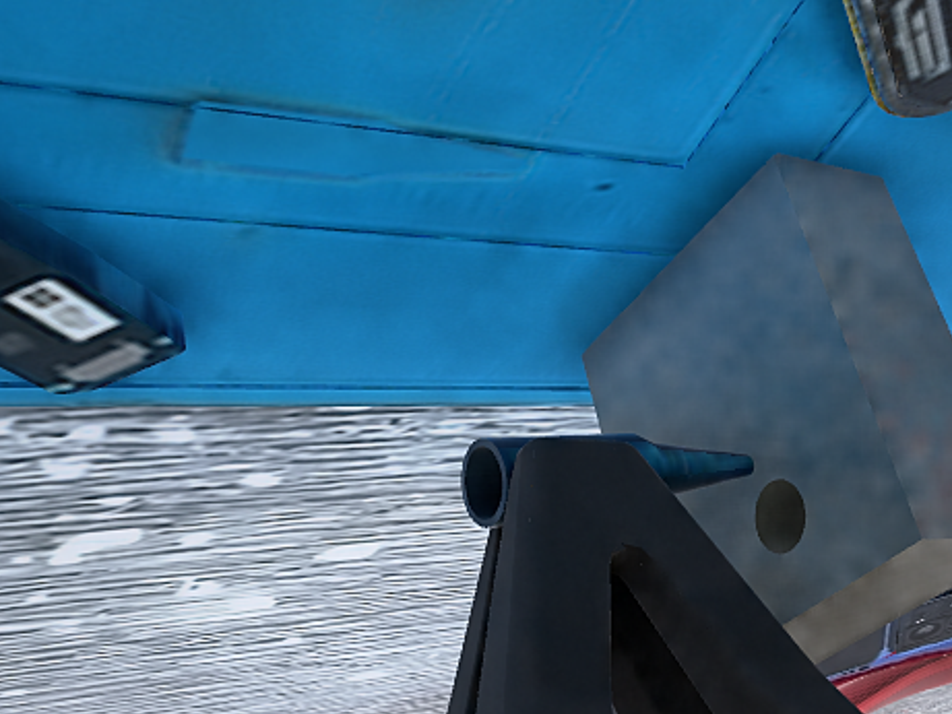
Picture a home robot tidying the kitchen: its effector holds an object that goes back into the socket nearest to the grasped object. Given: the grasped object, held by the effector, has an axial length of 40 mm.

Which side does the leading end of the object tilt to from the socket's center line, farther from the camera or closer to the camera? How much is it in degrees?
2 degrees farther
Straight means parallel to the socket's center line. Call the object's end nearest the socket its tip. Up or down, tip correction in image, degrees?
Down 4°
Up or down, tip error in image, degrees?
Up 4°
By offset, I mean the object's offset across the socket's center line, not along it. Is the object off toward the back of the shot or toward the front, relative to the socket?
Toward the back
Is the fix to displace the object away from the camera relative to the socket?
No
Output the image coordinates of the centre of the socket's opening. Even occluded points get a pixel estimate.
(779, 516)
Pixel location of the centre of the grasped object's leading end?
(749, 465)
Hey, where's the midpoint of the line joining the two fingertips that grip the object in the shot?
(562, 472)
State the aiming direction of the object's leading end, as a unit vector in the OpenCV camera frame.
[0.77, 0.06, 0.63]
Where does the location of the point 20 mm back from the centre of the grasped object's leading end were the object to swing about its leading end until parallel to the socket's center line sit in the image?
(623, 462)
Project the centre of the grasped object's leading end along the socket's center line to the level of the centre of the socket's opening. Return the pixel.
(756, 465)
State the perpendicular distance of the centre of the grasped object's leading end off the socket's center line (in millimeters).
8
